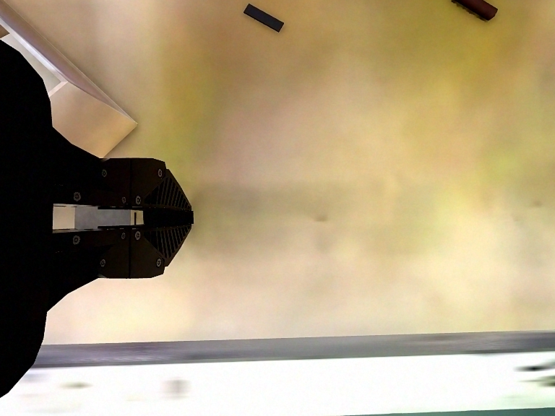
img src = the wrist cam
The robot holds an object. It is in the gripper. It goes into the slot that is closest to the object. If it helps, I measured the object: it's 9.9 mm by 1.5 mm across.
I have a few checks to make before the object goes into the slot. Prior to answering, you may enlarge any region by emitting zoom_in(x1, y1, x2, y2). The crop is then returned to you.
zoom_in(120, 180, 220, 280)
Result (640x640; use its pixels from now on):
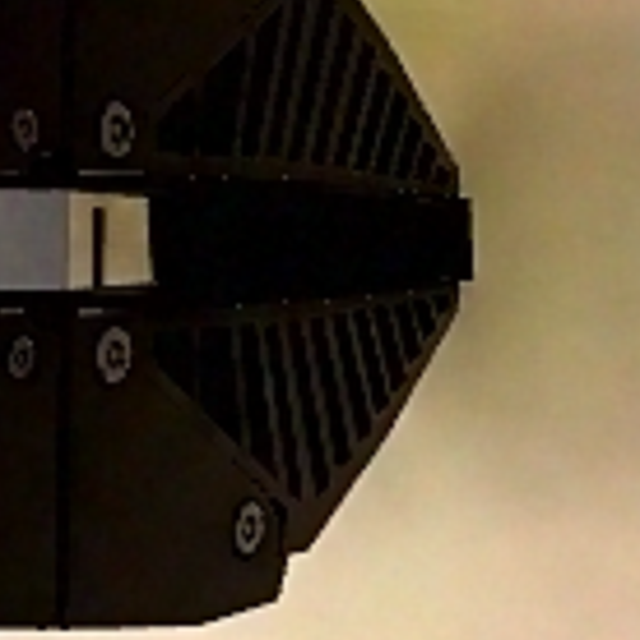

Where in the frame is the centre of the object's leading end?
(151, 239)

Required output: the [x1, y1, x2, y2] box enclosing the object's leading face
[145, 197, 156, 281]

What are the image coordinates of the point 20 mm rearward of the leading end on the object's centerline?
(320, 239)

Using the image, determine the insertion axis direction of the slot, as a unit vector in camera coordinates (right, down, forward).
[-1.00, 0.02, -0.02]

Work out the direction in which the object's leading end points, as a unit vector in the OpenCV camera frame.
[-1.00, 0.00, -0.01]

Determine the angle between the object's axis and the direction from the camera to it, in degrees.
64

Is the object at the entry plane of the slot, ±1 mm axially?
No

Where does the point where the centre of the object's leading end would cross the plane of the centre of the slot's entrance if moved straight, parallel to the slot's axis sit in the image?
(108, 240)

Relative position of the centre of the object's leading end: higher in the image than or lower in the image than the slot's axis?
Higher

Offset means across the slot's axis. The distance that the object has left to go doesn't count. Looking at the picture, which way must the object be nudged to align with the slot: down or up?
Down

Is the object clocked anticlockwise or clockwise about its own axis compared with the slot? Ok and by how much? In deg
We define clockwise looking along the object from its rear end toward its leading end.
11° anticlockwise

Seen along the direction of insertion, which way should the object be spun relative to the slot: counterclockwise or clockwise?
It should be spun clockwise.

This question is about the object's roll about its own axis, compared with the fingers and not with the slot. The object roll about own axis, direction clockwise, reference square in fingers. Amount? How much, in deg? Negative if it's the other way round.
-9

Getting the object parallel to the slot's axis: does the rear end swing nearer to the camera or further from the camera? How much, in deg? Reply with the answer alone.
1° further

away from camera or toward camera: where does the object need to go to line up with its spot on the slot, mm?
toward camera, 2.4 mm

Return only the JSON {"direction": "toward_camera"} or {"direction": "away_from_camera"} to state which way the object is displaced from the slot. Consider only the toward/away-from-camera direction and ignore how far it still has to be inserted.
{"direction": "away_from_camera"}
